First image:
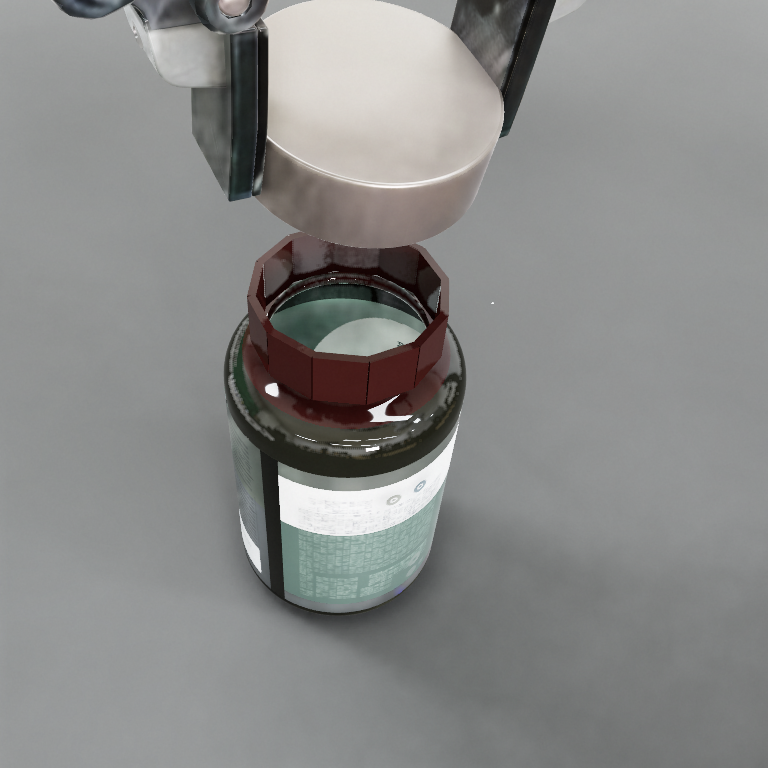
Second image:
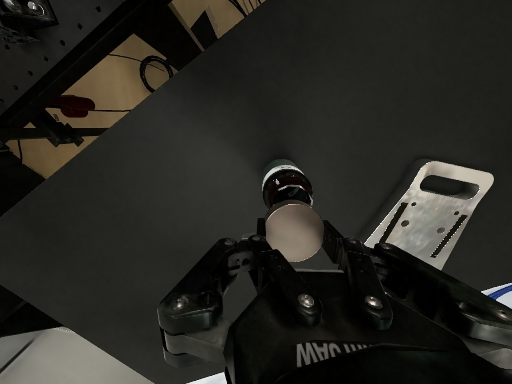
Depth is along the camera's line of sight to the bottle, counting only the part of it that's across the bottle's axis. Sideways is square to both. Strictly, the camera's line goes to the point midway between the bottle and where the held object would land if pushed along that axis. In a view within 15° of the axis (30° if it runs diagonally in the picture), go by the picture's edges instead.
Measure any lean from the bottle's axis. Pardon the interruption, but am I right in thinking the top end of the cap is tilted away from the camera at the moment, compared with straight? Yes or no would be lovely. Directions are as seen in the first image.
No
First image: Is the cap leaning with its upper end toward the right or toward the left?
Its upper end is leaning toward the right.
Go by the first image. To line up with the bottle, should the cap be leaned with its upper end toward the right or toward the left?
Its upper end should be leaned toward the left.
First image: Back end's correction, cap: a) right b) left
b
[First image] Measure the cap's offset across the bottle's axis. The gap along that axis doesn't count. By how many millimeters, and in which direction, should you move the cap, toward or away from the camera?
11 mm toward the camera
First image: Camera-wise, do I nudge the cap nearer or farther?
nearer
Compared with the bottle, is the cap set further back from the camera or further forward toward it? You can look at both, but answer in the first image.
Further back
